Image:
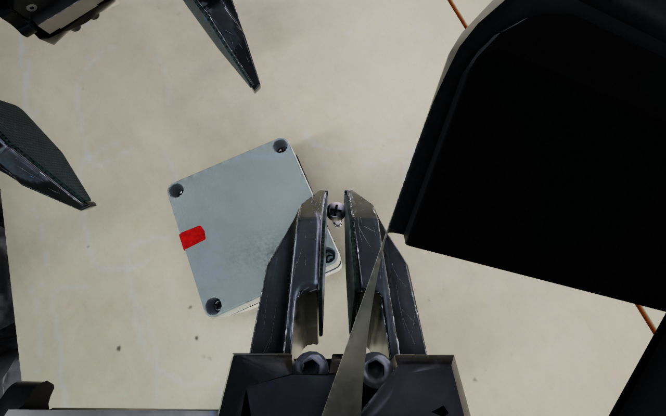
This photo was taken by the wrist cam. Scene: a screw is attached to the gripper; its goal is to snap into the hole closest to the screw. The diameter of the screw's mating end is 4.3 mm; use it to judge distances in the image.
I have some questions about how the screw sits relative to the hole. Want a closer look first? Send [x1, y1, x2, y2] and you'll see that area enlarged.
[290, 180, 390, 280]
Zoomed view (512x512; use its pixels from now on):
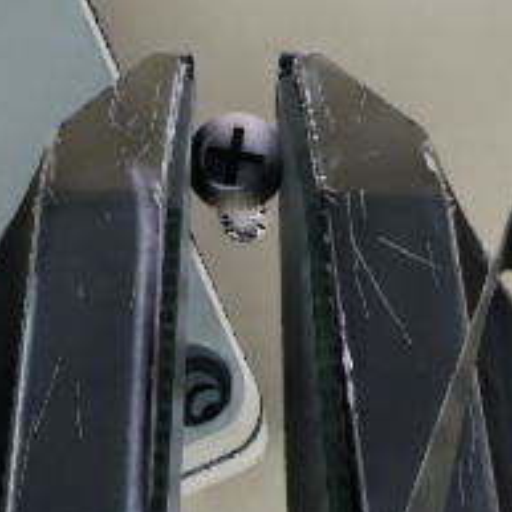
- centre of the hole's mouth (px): (191, 384)
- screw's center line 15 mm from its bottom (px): (239, 183)
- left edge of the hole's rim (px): (150, 384)
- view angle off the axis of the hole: 7°
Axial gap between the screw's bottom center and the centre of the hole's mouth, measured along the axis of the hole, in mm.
Can't tell exactly when looking along the axis: about 21 to 39 mm. A side view would settle it.
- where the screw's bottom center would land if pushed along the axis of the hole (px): (257, 278)
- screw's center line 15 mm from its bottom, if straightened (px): (236, 180)
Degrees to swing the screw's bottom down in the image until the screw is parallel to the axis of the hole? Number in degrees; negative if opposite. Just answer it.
1
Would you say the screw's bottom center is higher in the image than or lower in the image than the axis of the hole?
higher
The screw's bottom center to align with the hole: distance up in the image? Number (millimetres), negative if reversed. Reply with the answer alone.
-10.7
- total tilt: 1°
